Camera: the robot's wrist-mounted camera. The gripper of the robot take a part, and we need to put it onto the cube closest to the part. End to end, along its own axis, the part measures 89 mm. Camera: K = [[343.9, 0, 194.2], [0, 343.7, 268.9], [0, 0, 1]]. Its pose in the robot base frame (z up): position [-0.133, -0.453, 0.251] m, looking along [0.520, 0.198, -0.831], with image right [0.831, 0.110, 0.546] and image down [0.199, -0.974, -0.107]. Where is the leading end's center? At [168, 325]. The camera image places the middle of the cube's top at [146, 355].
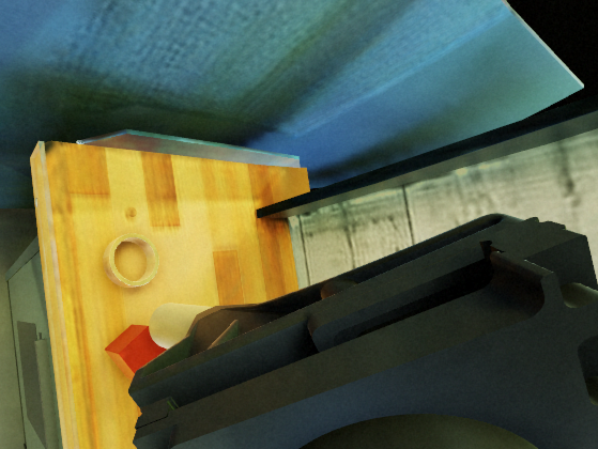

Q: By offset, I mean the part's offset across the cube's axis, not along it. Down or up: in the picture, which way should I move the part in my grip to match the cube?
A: down
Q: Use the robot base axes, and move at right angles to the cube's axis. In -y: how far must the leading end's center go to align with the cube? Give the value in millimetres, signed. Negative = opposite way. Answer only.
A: 21
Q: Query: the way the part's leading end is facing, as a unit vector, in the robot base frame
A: [0.01, 0.07, -1.00]
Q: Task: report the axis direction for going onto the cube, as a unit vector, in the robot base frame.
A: [0.00, 0.00, -1.00]
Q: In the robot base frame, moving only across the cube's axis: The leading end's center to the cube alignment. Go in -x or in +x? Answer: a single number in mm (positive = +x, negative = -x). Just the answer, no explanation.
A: -3
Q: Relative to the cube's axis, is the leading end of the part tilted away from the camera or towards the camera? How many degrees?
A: 0°
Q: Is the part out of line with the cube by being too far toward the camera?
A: No
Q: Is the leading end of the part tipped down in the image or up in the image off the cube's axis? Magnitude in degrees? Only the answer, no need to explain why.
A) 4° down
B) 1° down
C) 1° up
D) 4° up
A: D
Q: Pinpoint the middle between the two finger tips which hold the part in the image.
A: [221, 333]
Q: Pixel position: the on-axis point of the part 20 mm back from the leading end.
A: [184, 328]
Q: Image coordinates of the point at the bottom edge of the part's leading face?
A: [164, 347]
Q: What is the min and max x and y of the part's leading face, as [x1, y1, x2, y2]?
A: [148, 302, 187, 347]
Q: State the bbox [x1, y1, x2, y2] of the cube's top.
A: [118, 325, 172, 385]
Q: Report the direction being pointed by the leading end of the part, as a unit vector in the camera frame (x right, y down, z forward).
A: [-0.53, 0.04, 0.85]
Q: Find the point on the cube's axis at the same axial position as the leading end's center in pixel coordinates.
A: [160, 358]
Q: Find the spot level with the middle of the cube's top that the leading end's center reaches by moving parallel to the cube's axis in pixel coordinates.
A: [154, 324]
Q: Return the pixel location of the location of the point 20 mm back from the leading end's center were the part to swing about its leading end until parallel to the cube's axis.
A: [184, 326]
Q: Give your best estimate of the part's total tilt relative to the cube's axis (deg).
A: 4°
